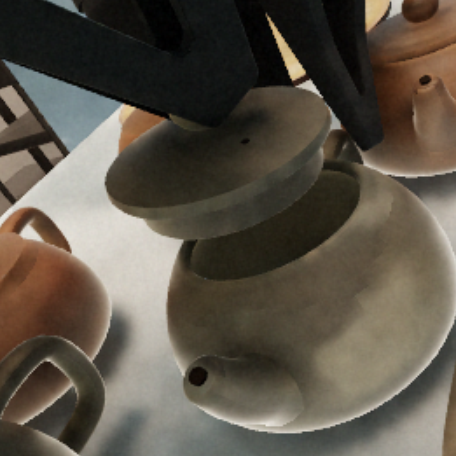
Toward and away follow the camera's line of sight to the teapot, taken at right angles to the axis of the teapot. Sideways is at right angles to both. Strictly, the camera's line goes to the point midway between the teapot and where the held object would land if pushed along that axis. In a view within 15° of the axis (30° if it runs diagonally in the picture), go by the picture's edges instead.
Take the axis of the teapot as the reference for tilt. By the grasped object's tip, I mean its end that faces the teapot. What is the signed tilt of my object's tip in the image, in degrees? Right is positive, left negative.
-5.0°
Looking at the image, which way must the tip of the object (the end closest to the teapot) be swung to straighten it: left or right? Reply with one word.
right
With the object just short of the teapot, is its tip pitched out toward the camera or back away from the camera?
Back away from the camera
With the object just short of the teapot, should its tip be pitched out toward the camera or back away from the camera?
Out toward the camera
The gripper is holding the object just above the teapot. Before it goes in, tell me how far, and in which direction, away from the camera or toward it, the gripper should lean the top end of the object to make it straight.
3.6 degrees, away from the camera
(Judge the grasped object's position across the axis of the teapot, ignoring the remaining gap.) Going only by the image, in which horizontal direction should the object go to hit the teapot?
Rightward
